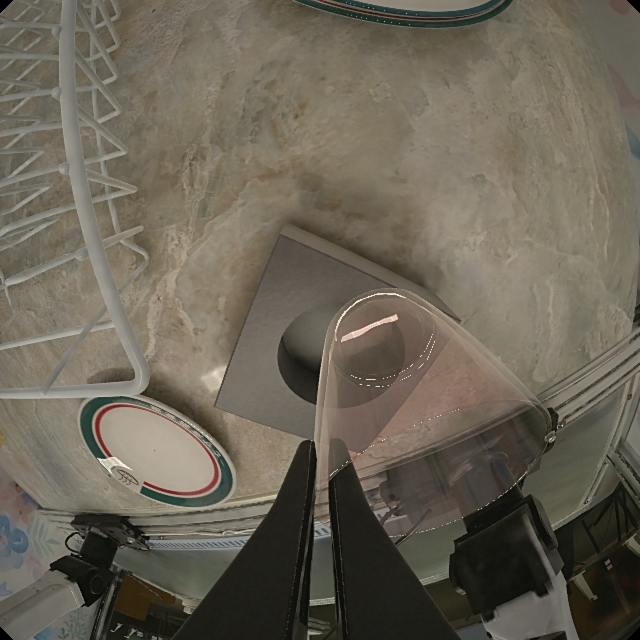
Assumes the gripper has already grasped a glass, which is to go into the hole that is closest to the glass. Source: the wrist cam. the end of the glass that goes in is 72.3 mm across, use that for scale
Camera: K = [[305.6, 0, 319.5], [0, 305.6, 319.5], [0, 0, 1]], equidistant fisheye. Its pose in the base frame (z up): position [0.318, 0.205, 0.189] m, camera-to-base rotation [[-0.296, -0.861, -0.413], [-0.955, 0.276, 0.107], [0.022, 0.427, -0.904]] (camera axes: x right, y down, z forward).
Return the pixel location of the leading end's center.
(381, 339)
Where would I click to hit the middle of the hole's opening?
(342, 360)
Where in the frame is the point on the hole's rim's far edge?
(356, 406)
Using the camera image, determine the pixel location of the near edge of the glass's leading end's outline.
(370, 289)
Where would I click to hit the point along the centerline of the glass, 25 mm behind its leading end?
(394, 367)
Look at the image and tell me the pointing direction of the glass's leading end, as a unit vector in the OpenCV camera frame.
[-0.07, -0.49, 0.87]
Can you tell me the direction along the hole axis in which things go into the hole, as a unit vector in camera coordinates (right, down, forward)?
[-0.02, -0.43, 0.90]
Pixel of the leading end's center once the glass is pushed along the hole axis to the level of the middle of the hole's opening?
(380, 335)
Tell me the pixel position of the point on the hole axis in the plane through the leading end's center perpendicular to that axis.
(342, 364)
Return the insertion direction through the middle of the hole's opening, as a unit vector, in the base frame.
[0.00, 0.00, -1.00]
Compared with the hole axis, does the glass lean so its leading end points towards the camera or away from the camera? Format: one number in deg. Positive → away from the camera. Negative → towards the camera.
-5
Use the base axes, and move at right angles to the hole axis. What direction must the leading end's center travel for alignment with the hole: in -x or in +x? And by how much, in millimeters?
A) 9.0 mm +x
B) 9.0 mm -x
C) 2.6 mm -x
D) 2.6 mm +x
B
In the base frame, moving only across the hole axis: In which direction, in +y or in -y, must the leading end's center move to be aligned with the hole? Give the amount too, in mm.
24.3 mm +y
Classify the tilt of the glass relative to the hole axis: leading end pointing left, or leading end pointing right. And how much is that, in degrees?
1° left
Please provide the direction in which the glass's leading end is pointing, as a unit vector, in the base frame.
[0.09, 0.02, -1.00]
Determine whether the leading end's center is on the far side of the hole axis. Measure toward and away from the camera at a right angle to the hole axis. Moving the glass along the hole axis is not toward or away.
No
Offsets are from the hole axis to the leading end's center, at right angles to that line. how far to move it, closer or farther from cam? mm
farther, 9.1 mm
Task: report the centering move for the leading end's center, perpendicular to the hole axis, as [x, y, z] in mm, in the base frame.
[-9.0, 24.3, 0.0]
